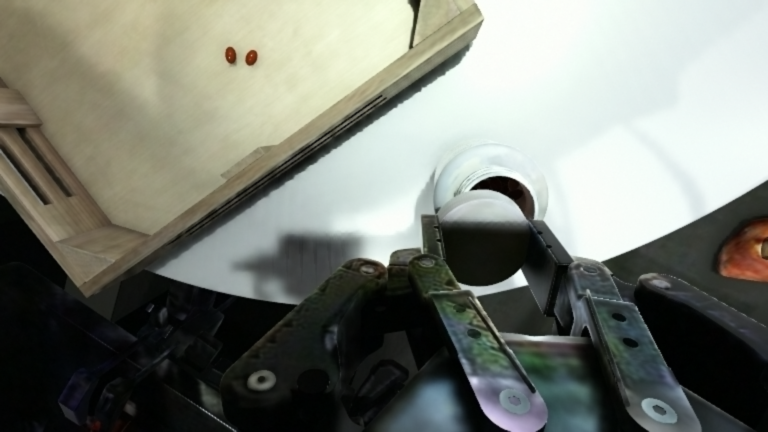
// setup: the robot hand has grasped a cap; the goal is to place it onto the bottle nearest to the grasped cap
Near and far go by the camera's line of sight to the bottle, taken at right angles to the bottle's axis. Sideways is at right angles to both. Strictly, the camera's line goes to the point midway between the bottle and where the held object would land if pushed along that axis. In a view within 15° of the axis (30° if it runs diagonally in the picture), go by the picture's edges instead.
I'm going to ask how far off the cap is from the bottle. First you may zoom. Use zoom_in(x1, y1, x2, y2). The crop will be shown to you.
zoom_in(390, 110, 610, 330)
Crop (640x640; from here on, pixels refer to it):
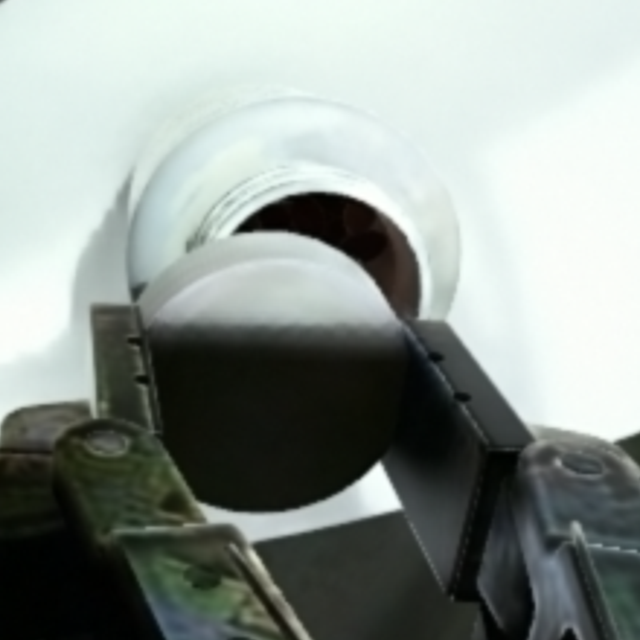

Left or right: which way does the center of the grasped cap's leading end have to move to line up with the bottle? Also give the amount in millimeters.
Right, 11.9 mm

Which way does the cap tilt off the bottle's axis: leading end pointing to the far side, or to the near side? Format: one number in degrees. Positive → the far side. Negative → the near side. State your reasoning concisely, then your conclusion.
Leading end at (255, 359)
10 mm back along its center line: (267, 391)
If it were straight, that would be at (262, 379)
The difference has a component of 13.5 px to the far side
At about 6.98 px/mm, that's 13.5 / 6.98 = 1.9 mm
Its tail end leans asin(1.9 / 10) = 11° that way, so its leading end points to the near side
So: -11

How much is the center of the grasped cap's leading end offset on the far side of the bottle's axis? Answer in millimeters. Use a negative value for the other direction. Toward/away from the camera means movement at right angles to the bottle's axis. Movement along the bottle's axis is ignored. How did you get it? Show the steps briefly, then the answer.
Leading end at (255, 359), bottle at (313, 295)
Gap along the axis ≈ 7.1 mm
Pushed straight on, it lands at (250, 347)
Its miss has a component of 18.6 px to the far side
Scale that way ≈ 6.43 px/mm
Offset = 18.6 / 6.43 = 2.9 mm
So: 2.9
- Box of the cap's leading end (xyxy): [118, 232, 394, 476]
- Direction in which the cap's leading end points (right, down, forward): [0.04, -0.40, 0.92]
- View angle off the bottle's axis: 15°
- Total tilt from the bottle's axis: 11°
